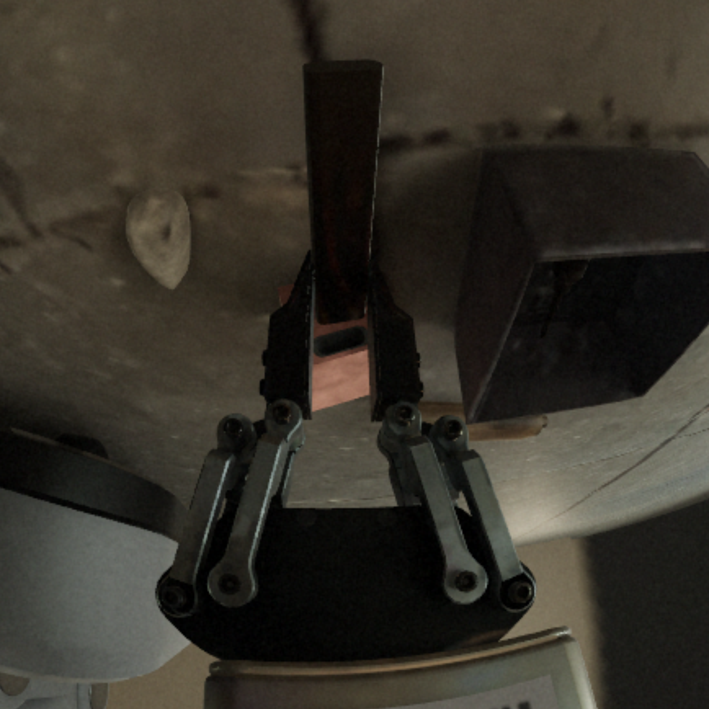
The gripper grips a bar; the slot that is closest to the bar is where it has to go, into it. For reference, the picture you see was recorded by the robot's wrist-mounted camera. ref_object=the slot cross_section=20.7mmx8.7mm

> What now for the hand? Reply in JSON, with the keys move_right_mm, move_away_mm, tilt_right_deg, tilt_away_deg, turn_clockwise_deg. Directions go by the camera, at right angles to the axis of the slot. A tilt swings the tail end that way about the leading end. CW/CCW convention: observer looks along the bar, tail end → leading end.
{"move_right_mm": 0.0, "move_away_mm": -4.2, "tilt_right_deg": -1, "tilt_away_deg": -1, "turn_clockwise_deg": -6}
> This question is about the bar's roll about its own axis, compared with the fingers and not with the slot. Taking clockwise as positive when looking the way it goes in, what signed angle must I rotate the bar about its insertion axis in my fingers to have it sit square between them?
11.4°
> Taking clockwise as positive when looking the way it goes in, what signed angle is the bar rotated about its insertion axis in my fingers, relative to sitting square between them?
-11.4°
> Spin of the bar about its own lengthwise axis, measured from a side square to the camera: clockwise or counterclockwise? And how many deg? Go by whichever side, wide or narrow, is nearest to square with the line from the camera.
Counterclockwise, 12.3°
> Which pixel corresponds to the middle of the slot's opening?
[340, 341]
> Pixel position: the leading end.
[340, 314]
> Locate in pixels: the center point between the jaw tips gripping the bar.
[340, 252]
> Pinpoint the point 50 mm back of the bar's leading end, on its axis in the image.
[341, 217]
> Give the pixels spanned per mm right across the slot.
2.4
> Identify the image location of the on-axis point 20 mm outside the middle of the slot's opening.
[340, 312]
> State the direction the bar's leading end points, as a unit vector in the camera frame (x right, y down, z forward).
[-0.03, 0.61, 0.79]
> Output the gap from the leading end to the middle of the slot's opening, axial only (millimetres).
13 mm
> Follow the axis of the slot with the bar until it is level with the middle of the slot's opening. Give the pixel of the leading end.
[340, 332]
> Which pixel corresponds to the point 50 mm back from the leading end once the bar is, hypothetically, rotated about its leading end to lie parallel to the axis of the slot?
[339, 220]
